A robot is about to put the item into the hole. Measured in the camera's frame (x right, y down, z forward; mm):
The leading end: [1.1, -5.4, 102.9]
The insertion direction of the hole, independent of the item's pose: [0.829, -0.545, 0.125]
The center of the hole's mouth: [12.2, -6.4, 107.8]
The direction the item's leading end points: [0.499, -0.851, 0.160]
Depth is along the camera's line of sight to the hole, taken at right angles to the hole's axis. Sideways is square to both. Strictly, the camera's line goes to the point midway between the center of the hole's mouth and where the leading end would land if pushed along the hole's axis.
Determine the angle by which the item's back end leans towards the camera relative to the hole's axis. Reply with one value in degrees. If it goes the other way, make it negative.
+3
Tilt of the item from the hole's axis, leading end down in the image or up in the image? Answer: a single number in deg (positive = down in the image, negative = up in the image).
-26
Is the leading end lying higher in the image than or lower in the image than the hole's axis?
higher
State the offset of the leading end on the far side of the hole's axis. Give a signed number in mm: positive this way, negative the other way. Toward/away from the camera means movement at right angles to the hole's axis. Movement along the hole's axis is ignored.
-3.6
